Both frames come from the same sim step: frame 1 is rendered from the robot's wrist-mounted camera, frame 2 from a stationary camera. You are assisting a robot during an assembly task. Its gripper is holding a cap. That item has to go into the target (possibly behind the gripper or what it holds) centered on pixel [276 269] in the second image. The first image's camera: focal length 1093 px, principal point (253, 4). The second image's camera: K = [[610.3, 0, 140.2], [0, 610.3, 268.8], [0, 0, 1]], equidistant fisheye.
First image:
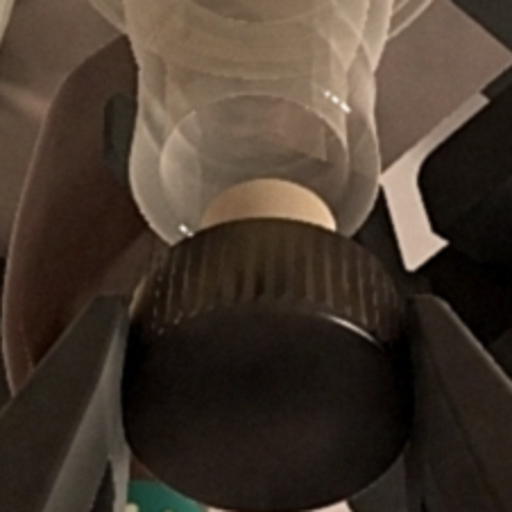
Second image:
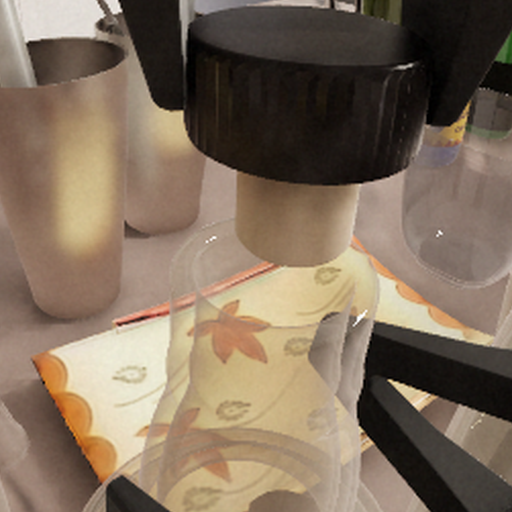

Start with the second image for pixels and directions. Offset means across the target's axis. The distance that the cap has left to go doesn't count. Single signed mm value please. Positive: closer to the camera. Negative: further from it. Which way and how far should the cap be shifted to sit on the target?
-2

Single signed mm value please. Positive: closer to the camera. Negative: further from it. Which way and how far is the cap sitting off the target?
2

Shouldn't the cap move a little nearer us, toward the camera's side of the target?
No

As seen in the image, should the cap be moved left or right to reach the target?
Left

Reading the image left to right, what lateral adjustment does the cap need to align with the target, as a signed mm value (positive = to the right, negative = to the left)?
-2 mm

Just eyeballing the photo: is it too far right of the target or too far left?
It's too far right.
